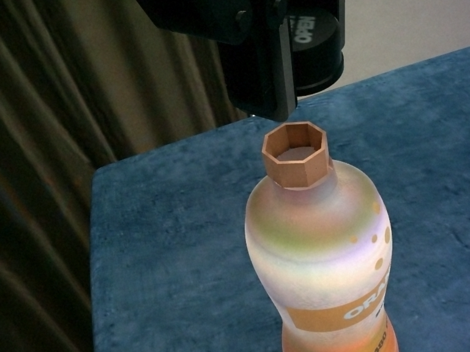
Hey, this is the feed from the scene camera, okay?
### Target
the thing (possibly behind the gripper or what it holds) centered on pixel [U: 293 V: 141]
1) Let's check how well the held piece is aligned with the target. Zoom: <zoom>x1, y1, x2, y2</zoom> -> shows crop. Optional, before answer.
<zoom>180, 0, 420, 240</zoom>
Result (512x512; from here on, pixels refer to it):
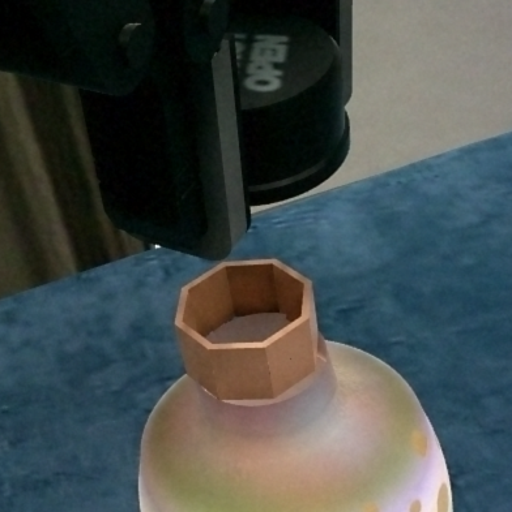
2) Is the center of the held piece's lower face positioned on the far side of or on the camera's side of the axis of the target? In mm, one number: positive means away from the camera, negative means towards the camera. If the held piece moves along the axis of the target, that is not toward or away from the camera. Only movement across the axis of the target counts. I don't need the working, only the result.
-1.9
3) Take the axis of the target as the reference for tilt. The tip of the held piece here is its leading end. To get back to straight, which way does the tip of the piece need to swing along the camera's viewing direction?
Toward the camera
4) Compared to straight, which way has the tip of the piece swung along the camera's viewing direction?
Away from the camera
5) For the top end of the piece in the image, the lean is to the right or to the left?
right
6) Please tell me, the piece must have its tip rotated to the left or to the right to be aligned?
To the right.
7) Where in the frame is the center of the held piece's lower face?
[251, 146]
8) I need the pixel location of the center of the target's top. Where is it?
[243, 302]
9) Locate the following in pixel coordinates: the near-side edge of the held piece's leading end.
[262, 205]
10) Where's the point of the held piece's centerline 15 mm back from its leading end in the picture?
[243, 68]
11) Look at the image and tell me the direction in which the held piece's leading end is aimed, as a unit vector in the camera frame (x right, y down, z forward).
[0.16, 0.69, 0.71]
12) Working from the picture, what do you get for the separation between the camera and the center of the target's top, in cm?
21.6 cm
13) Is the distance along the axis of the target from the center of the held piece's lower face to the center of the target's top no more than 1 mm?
no
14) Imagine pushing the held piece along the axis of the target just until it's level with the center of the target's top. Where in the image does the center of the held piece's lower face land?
[275, 302]
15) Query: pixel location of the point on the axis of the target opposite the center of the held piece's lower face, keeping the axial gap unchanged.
[214, 147]
